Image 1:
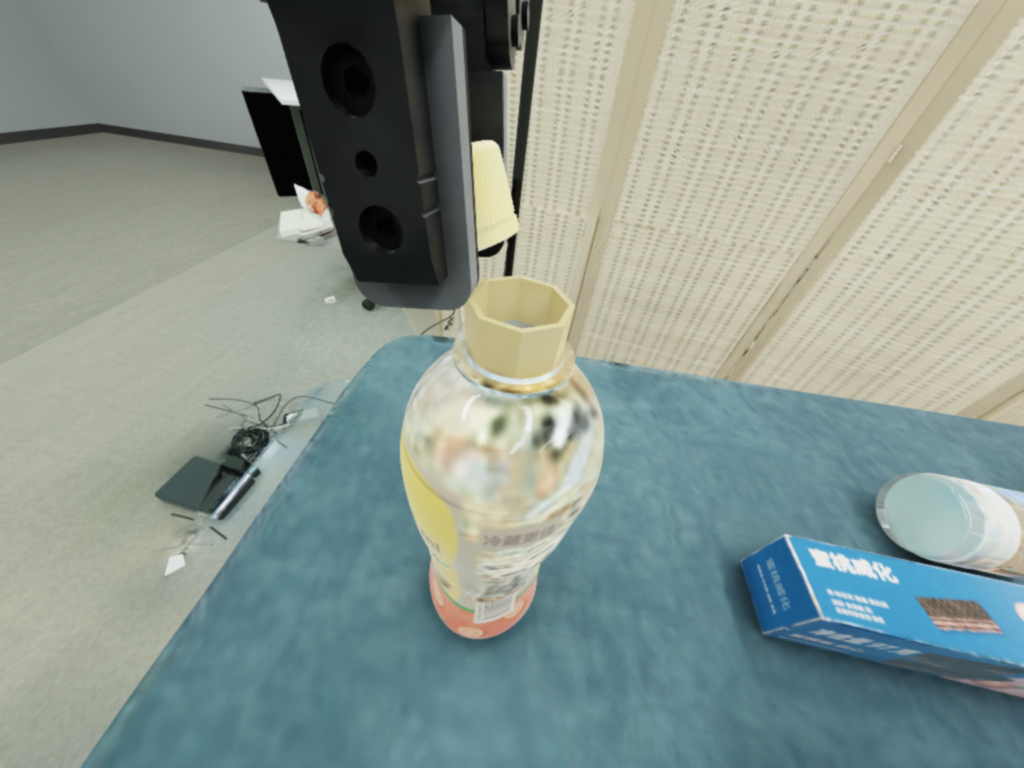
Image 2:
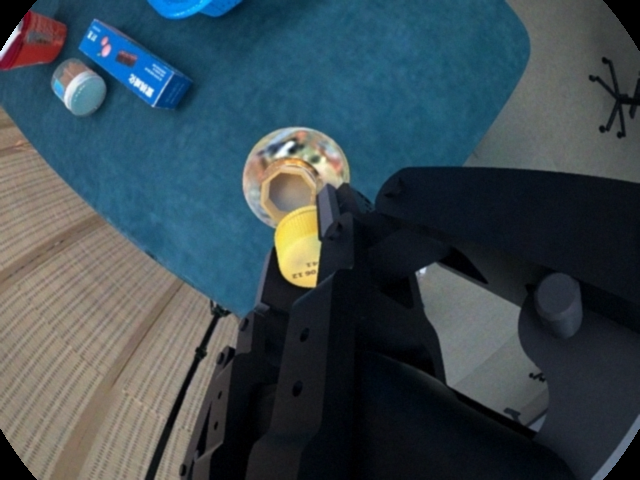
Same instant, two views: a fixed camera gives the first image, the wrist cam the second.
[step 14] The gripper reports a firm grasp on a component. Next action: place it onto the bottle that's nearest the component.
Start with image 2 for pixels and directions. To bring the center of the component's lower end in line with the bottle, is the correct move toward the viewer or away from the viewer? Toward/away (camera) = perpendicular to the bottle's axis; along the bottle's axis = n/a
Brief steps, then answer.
Image 2: leading end at [310, 235], bottle at [287, 197]
Image 1: leading end at [454, 246], bottle at [521, 300]
Let g be the gap along the axis, d the offset away from image 2's camera, and s the offset to the right in image 2
s ≈ 13.2 mm
In image 2 it looks 10.5 mm out along the axis: 0.24 g + 0.94 d - 0.23 s = 10.5
In image 1 it looks 9.8 mm out along the axis: 0.87 g + 0.45 d - 0.19 s = 9.8
Solving: g = 7.7 mm, d = 12.4 mm
Answer: toward
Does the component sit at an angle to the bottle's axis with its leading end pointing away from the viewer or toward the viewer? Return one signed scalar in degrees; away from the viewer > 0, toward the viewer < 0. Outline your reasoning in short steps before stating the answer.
Leading end at [310, 235]
10 mm back along its center line: [315, 251]
If it were straight, that would be at [310, 245]
The difference has a component of 6.3 px away from the viewer
At about 2.34 px/mm, that's 6.3 / 2.34 = 2.7 mm
Its back end leans asin(2.7 / 10) = 16° that way, so its leading end points toward the viewer
Answer: -16
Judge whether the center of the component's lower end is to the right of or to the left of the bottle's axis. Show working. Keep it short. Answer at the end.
Leading end at [310, 235], bottle at [287, 197]
Gap along the axis ≈ 7.6 mm
Pushed straight on, it lands at [311, 229]
Its miss has a component of 29.8 px to the right
Scale that way ≈ 2.26 px/mm
Offset = 29.8 / 2.26 = 13.2 mm
Answer: right
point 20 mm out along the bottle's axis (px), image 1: [534, 206]
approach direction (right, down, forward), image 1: [-0.10, 0.72, 0.69]
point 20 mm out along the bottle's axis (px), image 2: [281, 209]
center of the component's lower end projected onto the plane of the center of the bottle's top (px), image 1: [454, 277]
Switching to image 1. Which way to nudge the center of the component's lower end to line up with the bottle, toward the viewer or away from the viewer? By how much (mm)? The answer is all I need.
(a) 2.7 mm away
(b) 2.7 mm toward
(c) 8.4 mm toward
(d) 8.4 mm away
c
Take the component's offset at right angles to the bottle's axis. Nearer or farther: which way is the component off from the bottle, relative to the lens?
Farther
